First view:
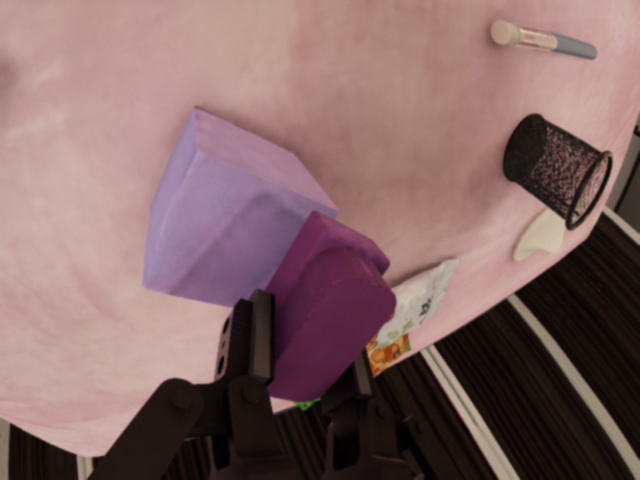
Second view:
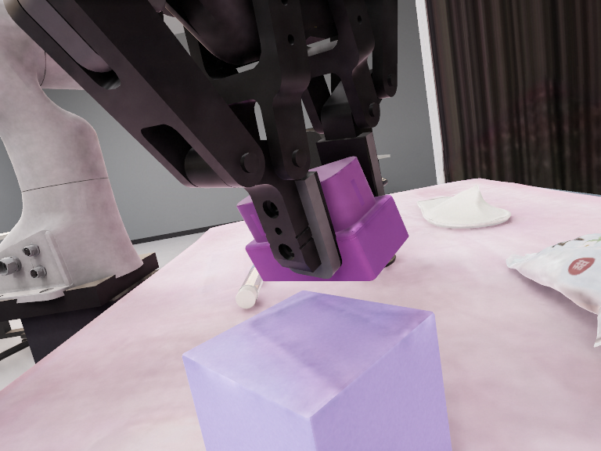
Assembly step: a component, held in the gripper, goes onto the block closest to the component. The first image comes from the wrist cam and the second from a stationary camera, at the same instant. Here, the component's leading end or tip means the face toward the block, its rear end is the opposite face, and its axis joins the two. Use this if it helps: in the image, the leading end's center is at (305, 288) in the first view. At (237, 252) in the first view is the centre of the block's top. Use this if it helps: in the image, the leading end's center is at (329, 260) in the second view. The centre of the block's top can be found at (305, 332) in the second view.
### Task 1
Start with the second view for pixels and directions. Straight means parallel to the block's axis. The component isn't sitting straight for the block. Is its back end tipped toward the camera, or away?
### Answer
Toward
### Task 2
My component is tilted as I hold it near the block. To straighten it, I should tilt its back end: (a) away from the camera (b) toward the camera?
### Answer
a
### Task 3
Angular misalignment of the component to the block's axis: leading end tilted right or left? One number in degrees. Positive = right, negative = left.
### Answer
16
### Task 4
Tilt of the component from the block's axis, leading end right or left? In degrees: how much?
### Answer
right, 16 degrees
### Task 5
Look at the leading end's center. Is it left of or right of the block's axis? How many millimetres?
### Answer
right, 15 mm
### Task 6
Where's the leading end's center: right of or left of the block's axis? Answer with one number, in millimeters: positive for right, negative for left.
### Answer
15
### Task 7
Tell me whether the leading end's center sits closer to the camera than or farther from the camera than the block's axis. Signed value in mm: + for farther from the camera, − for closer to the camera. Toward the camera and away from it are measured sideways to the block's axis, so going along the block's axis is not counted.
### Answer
21
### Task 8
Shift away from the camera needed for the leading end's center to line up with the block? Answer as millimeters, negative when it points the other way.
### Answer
-21
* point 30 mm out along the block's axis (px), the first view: (253, 305)
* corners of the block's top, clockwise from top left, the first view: (196, 149), (342, 211), (267, 314), (140, 291)
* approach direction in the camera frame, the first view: [-0.37, -0.61, 0.70]
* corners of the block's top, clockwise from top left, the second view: (179, 353), (302, 288), (435, 310), (312, 421)
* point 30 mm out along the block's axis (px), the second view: (290, 256)
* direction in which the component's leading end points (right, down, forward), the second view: [0.44, 0.86, 0.27]
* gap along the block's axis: 20 mm
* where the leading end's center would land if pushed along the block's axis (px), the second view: (337, 304)
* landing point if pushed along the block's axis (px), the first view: (290, 257)
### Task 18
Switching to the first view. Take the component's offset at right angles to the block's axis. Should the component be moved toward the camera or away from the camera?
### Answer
toward the camera
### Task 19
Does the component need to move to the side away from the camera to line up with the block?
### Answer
No
